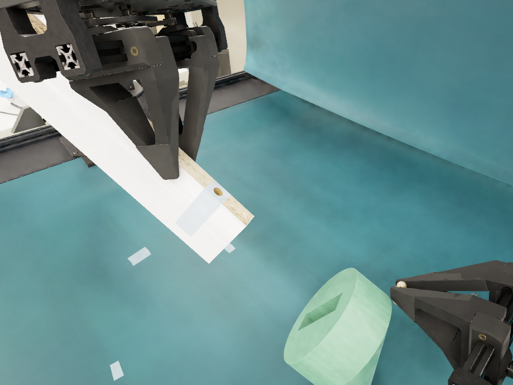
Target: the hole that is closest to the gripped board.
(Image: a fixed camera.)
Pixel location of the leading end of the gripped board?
[231, 240]
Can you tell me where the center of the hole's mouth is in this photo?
[319, 312]
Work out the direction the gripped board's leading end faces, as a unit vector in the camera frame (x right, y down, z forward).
[0.73, 0.68, 0.11]
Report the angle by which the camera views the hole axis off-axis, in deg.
73
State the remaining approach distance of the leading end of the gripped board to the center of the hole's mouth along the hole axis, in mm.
93 mm
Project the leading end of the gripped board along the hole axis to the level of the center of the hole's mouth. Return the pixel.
[320, 311]
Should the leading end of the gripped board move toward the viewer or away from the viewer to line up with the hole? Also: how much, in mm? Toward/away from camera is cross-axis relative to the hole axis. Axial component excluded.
Unclear from this view: probably between 5 mm toward and 7 mm away. A closer look or another angle would help.
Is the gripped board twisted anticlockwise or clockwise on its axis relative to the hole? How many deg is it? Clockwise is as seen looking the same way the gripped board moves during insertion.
14° anticlockwise
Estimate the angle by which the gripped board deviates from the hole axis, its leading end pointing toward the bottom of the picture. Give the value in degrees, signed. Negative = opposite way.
3
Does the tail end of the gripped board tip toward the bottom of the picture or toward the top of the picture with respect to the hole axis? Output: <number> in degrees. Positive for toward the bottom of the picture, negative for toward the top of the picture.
-3
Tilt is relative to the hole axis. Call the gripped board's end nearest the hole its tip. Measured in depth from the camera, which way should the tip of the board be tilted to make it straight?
Toward the camera
